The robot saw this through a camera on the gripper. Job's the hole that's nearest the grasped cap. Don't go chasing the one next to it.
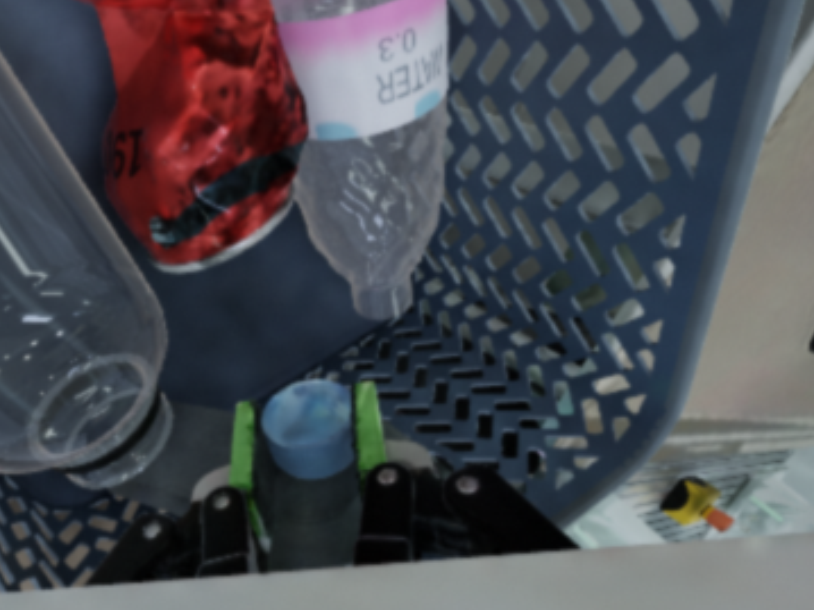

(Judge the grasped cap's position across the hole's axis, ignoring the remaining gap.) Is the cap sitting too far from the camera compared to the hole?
Yes
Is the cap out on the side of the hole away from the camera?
Yes
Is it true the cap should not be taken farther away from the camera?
Yes
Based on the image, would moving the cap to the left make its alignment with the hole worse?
No
